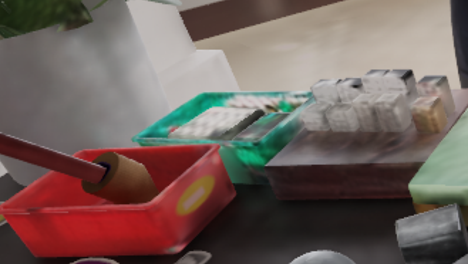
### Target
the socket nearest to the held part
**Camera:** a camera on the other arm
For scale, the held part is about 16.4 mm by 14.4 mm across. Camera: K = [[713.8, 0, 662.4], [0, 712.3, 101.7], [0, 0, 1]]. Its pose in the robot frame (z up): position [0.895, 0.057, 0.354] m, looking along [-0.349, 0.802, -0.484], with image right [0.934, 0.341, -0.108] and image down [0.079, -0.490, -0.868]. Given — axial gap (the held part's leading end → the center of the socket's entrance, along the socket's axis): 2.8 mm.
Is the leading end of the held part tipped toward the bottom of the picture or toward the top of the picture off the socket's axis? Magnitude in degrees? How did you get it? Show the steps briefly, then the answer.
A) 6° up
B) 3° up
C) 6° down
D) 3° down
Leading end at (98, 174)
50 mm back along its center line: (32, 153)
If it were straight, that would be at (37, 151)
The difference has a component of 3.9 px toward the bottom of the picture
At about 1.41 px/mm, that's 3.9 / 1.41 = 2.8 mm
Its rear end leans asin(2.8 / 50) = 3° that way, so its leading end points toward the top of the picture
Final answer: B
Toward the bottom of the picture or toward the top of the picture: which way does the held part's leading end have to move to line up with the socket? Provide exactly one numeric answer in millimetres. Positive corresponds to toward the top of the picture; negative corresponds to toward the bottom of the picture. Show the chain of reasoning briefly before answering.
Leading end at (98, 174), socket at (100, 172)
Gap along the axis ≈ 2.8 mm
Pushed straight in, it lands at (101, 175)
Its miss has a component of 3.2 px toward the bottom of the picture
Scale that way ≈ 1.29 px/mm
Offset = 3.2 / 1.29 = 2.5 mm
Final answer: 2.5
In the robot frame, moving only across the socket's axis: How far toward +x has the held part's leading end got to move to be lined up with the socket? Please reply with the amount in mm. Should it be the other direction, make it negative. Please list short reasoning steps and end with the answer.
Move toward the bottom of the picture ≈ -2.5 mm, along [-0.12, -0.83, -0.55]
Move further from the camera ≈ 4.4 mm, along [-0.99, 0.10, 0.07]
x: -2.5 × -0.12 + 4.4 × -0.99 = -4.1 mm
Final answer: -4.1
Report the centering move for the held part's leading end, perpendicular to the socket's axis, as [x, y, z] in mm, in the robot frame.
[-4.0, 2.5, 1.7]
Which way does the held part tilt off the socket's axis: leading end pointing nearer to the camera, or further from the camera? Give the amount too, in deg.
nearer, 6°
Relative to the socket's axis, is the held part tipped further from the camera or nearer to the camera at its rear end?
further
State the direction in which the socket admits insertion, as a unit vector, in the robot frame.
[0.00, 0.55, -0.83]
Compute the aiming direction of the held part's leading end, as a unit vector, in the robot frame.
[0.11, 0.59, -0.80]
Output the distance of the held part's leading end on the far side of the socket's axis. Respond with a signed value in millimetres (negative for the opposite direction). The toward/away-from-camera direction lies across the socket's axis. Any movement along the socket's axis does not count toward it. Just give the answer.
-4.4
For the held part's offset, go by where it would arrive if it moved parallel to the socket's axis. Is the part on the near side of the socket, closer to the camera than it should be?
Yes
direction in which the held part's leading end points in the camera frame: [0.39, 0.42, 0.82]
